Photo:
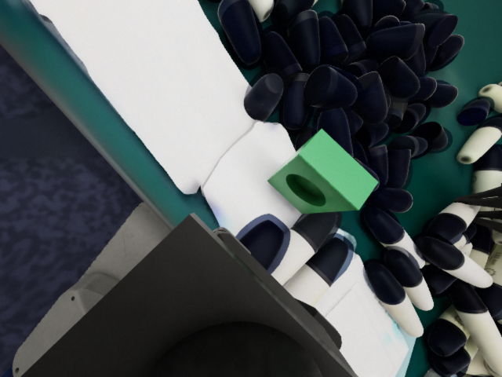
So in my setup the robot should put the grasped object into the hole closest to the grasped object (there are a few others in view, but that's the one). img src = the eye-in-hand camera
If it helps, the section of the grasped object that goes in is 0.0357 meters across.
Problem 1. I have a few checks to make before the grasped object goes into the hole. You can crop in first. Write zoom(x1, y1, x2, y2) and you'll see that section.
zoom(220, 150, 340, 270)
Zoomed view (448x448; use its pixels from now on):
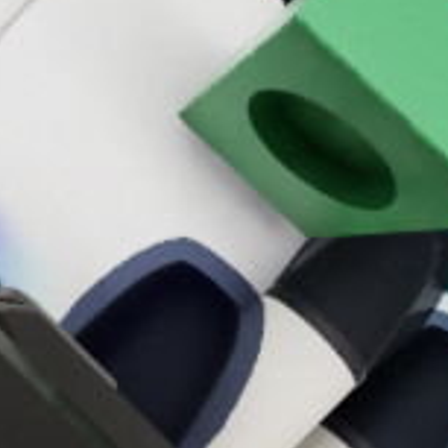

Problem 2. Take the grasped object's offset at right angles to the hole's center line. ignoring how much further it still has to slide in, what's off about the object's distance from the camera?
it's too far

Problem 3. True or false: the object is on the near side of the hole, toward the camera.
False

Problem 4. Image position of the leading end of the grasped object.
(224, 269)

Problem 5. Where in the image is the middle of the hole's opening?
(316, 151)

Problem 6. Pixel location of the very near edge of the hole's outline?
(343, 119)

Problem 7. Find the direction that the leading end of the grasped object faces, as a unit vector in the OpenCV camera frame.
[0.67, -0.70, 0.26]

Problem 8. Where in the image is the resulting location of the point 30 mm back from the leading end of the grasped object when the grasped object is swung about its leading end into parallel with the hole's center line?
(140, 371)

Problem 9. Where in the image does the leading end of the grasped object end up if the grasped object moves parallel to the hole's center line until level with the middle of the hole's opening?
(311, 163)
